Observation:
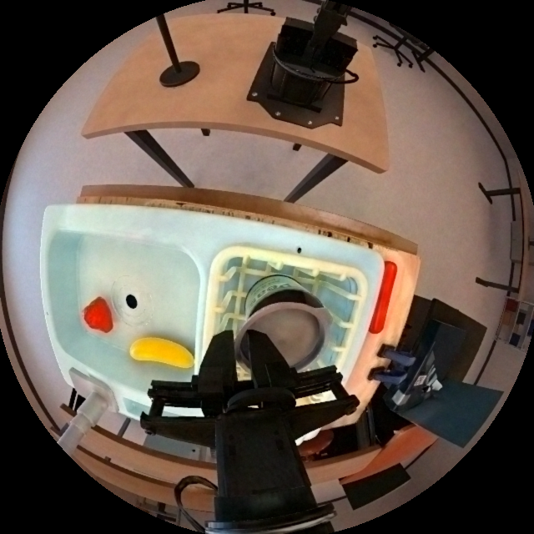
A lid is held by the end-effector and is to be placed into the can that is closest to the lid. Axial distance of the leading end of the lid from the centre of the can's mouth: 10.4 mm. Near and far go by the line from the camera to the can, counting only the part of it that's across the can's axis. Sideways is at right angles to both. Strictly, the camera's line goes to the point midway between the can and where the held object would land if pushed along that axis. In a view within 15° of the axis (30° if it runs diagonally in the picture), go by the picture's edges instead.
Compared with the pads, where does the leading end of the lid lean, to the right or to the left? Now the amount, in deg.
1 deg right
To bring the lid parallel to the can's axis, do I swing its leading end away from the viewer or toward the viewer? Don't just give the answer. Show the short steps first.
If it were straight, the lid would be seen about 31° from end-on
It's seen about 39° from end-on
Its tail end leans 39 - 31 = 8° away from the viewer, so its leading end points toward the viewer
Answer: Away
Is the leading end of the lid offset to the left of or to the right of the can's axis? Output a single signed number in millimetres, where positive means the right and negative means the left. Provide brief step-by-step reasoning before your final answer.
Leading end at x=280, y=338, can at x=288, y=328
Gap along the axis ≈ 10.4 mm
Pushed straight in, it lands at x=278, y=332
Its miss has a component of 10.5 px to the left
Scale that way ≈ 1.32 px/mm
Offset = 10.5 / 1.32 = 8.0 mm
Answer: -8.0
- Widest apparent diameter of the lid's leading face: 83 px
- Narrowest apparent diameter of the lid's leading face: 63 px
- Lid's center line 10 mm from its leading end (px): x=284, y=347
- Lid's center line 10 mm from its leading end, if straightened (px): x=283, y=345
